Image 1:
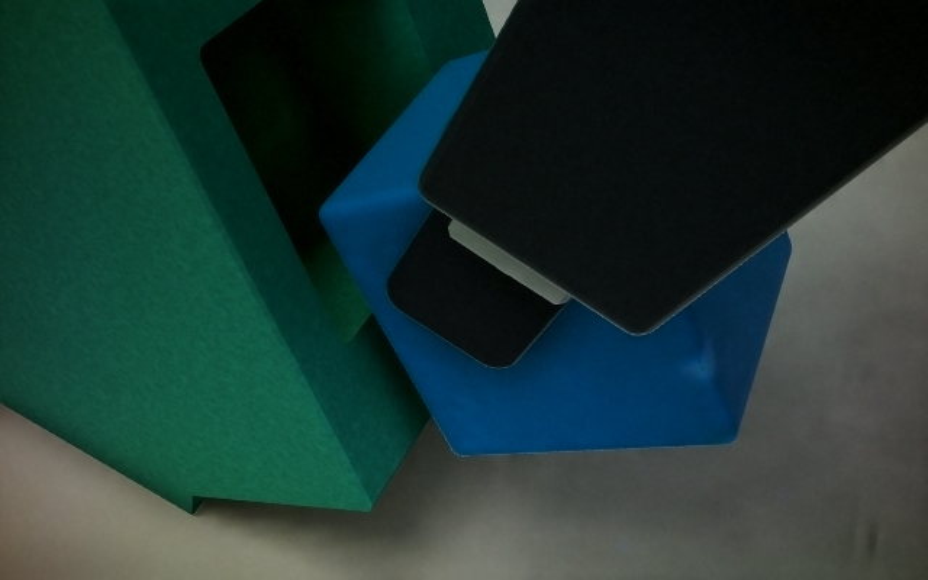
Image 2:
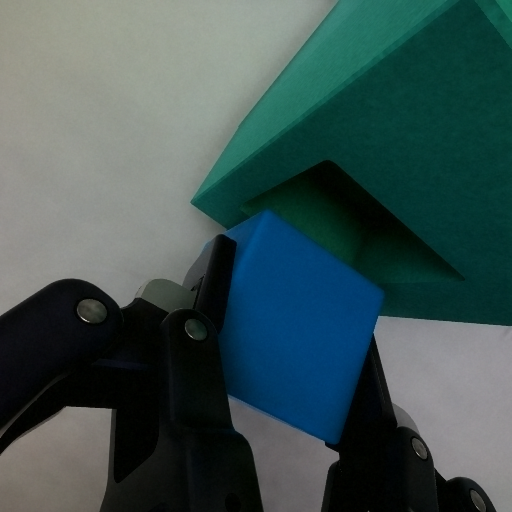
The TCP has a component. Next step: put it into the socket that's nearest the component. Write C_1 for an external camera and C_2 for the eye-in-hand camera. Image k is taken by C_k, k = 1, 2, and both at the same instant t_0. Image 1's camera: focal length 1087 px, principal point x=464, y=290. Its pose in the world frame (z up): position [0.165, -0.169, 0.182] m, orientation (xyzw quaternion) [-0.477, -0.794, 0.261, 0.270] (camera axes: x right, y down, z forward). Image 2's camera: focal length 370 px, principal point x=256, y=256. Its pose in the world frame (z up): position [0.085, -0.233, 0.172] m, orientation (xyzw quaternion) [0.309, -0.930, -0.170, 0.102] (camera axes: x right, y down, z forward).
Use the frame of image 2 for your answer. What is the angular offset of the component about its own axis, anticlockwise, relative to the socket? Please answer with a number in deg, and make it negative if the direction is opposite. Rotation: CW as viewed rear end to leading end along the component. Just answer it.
1
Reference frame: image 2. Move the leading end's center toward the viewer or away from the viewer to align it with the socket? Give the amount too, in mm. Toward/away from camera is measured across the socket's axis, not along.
toward, 25 mm
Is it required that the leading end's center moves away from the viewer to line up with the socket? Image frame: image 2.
no
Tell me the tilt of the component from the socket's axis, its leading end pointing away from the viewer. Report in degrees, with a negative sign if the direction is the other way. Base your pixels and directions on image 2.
3
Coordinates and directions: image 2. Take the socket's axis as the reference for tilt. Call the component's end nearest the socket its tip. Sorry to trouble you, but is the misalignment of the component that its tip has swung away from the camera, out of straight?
Yes
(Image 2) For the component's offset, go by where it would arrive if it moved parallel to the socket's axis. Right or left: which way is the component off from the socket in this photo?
It's off to the left.
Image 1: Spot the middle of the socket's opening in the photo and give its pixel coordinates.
x=359, y=126
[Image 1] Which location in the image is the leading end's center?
x=448, y=253
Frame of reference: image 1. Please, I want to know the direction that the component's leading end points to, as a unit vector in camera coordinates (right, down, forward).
[-0.83, 0.12, 0.55]
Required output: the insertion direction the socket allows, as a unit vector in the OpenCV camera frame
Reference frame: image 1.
[-0.85, 0.04, 0.53]
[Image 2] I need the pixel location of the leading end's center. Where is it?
x=288, y=263
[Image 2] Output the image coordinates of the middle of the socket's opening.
x=337, y=239
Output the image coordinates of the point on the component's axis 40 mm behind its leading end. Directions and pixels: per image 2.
x=242, y=368
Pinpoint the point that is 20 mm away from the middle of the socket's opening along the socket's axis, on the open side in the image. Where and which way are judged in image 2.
x=309, y=297
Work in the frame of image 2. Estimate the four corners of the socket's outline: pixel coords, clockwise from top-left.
x=236, y=206, x=329, y=157, x=468, y=281, x=341, y=284
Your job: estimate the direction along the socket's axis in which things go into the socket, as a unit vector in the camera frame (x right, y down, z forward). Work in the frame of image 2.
[0.46, -0.84, 0.30]
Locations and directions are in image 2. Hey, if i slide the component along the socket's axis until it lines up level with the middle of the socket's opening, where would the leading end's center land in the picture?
x=294, y=251
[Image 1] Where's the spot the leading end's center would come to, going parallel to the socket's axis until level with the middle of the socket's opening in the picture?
x=423, y=255
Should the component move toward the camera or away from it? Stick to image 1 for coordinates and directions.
toward
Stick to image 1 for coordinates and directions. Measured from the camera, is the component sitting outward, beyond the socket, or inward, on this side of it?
Outward
